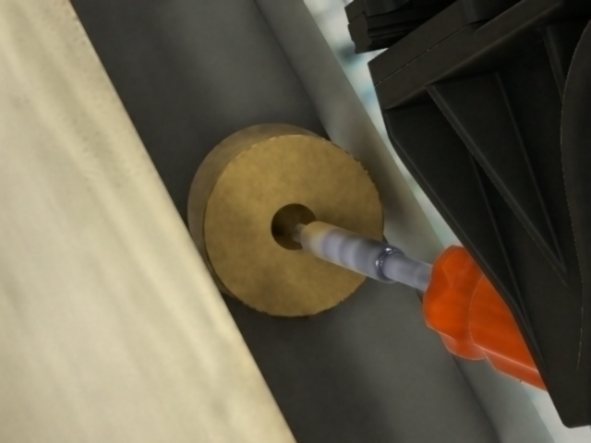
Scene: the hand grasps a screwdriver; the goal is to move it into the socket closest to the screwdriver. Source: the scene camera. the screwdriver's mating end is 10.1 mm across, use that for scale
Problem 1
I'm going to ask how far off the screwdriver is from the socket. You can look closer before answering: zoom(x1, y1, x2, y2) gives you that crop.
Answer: zoom(260, 180, 360, 280)
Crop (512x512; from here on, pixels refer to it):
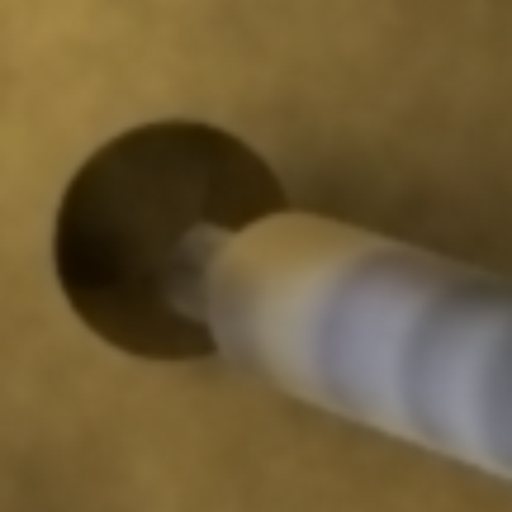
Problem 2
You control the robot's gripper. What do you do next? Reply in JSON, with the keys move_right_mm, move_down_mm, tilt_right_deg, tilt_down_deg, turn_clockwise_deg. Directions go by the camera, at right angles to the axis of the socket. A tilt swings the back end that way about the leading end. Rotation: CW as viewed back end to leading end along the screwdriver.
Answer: {"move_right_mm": 0.4, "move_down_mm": -0.3, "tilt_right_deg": -15, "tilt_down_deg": -1, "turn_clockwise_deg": 0}
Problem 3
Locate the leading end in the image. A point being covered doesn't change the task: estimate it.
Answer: [185, 262]
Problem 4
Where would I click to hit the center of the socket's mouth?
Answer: [173, 241]
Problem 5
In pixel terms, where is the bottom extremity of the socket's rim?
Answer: [173, 361]
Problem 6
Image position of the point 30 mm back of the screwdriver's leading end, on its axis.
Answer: [415, 345]
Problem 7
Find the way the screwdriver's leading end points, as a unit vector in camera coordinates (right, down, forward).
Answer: [-0.42, -0.15, 0.90]
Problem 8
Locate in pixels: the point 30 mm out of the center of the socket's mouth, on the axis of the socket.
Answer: [268, 321]
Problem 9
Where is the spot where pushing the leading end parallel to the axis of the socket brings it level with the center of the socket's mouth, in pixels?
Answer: [167, 246]
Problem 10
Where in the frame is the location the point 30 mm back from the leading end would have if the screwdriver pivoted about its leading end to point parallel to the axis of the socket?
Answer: [282, 344]
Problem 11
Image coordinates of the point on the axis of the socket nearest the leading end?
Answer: [192, 256]
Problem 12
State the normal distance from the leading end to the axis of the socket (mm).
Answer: 0.5 mm
